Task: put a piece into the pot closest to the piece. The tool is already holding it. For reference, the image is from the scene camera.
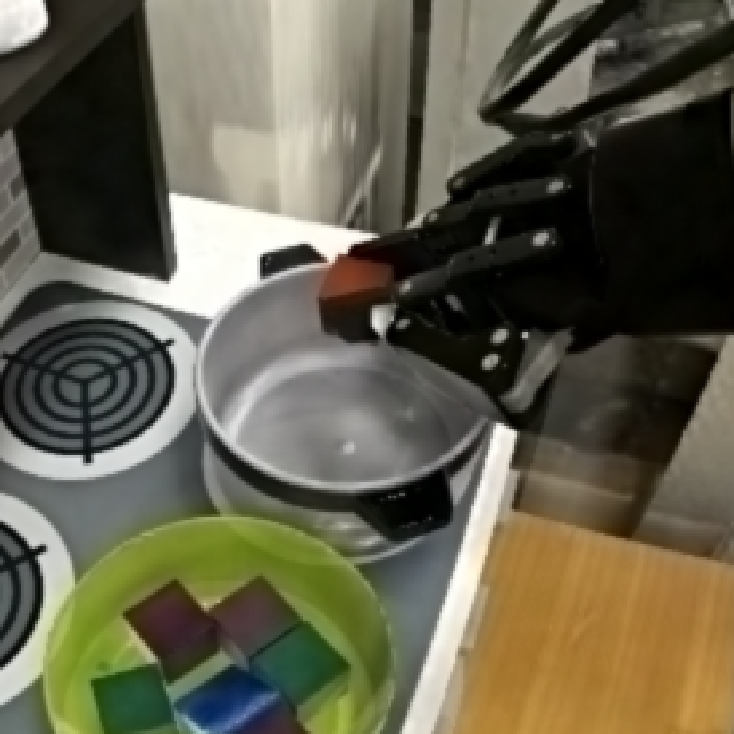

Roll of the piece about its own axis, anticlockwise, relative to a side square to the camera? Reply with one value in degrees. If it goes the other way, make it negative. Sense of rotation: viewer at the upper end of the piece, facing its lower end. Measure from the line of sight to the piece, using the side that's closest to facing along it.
-24
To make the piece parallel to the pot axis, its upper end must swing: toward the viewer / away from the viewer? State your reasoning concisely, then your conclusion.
Lower end at (359, 317)
20 mm back along its center line: (356, 287)
If it were straight, that would be at (361, 282)
The difference has a component of 4.7 px toward the viewer
At about 1.69 px/mm, that's 4.7 / 1.69 = 2.8 mm
Its upper end leans asin(2.8 / 20) = 8° that way, so its lower end points away from the viewer
Answer: away
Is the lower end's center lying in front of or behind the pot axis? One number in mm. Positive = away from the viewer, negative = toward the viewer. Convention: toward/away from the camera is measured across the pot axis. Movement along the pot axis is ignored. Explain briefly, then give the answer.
Lower end at (359, 317), pot at (346, 362)
Gap along the axis ≈ 3.4 mm
Pushed straight in, it lands at (359, 322)
Its miss has a component of 39.5 px away from the viewer
Scale that way ≈ 1.75 px/mm
Offset = 39.5 / 1.75 = 22.6 mm
Answer: 22.6
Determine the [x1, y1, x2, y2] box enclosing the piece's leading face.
[322, 289, 396, 346]
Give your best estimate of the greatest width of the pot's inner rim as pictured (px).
290 px
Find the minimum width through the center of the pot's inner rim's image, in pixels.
217 px
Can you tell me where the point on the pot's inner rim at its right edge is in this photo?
(491, 365)
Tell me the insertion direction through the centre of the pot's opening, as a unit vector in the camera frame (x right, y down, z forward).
[0.08, 0.79, 0.61]
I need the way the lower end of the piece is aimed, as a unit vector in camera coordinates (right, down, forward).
[0.19, 0.69, 0.70]
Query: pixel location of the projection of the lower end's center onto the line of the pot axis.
(346, 356)
